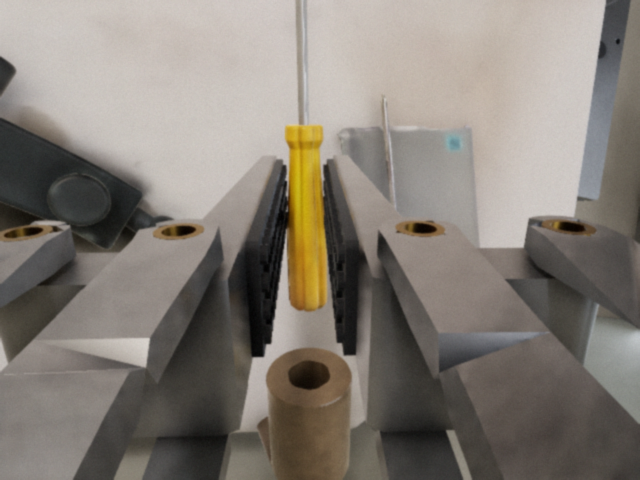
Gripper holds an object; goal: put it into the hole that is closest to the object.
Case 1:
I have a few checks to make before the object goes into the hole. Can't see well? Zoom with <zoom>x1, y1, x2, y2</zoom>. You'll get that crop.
<zoom>140, 180, 430, 470</zoom>
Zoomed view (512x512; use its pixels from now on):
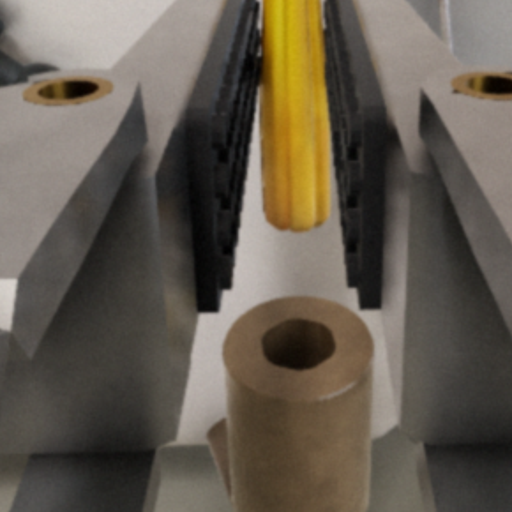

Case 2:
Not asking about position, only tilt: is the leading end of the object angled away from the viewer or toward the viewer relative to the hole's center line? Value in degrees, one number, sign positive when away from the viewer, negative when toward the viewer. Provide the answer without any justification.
-6
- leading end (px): [296, 221]
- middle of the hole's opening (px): [298, 343]
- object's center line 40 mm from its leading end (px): [291, 11]
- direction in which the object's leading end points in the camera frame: [0.01, 0.95, 0.32]
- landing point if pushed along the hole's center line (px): [298, 342]
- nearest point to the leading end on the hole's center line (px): [296, 222]
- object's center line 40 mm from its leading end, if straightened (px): [293, 17]
